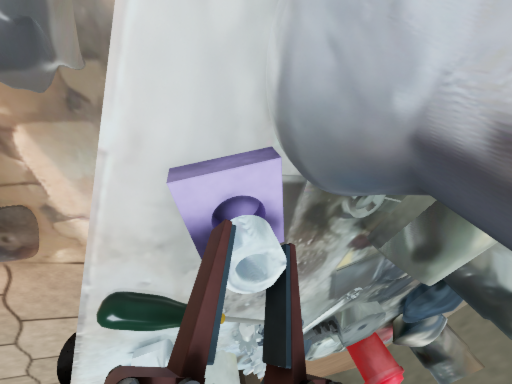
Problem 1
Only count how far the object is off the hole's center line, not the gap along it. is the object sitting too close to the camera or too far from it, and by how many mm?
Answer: too far from the camera, 3.7 mm

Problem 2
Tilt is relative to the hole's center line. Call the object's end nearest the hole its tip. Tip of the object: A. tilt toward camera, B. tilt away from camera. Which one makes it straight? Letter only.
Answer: A

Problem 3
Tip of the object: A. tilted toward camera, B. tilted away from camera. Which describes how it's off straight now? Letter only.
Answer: B

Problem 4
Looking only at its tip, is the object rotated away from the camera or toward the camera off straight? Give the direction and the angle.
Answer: Away from the camera, 10°
